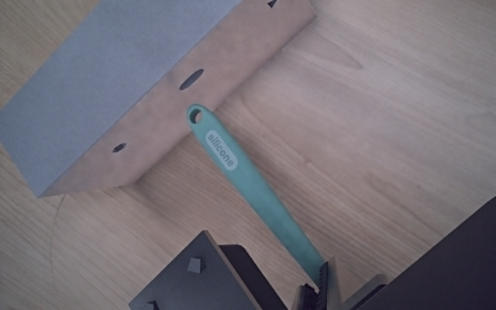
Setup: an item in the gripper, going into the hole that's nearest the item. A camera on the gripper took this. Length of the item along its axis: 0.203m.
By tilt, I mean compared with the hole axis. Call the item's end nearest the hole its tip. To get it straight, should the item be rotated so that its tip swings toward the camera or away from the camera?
Toward the camera
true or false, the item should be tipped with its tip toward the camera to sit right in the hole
true
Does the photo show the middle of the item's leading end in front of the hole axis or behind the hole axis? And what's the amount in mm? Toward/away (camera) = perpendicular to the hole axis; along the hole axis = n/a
Behind, 4.8 mm
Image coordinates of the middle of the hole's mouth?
(191, 79)
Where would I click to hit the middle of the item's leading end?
(190, 107)
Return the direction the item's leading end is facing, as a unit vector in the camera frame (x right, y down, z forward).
[-0.57, -0.70, 0.43]
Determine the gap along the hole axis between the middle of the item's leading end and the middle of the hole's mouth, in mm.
9.5 mm
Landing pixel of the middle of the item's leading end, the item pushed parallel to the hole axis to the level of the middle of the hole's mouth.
(180, 92)
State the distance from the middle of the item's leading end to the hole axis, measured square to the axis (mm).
10.0 mm
